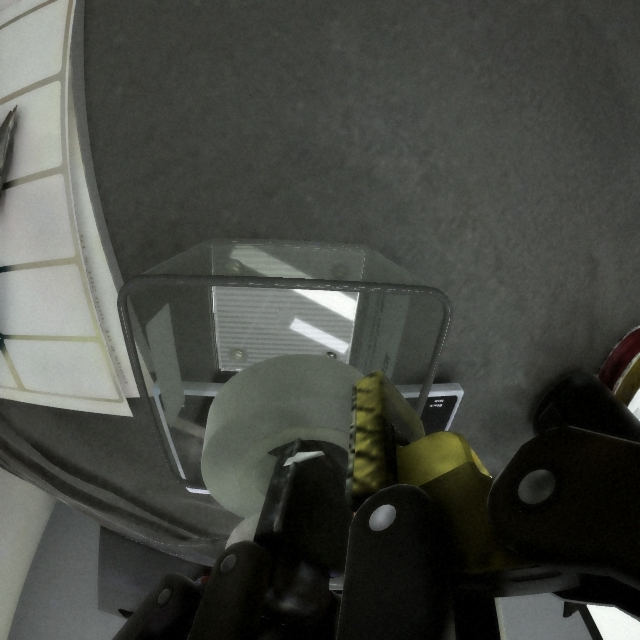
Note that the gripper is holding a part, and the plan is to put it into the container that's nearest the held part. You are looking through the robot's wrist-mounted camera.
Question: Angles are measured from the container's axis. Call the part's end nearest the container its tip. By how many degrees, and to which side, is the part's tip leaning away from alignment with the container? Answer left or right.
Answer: 5 degrees, left

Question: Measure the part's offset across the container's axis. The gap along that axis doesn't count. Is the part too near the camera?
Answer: Yes

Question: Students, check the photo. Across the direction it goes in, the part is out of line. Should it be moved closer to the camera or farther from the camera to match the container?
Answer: Farther

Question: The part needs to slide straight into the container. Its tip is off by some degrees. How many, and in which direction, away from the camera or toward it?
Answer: 5 degrees, away from the camera.

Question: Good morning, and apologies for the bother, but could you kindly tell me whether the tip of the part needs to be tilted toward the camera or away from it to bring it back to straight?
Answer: Toward

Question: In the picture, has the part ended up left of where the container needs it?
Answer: No

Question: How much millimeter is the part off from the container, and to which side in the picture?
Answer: 4.5 mm to the right
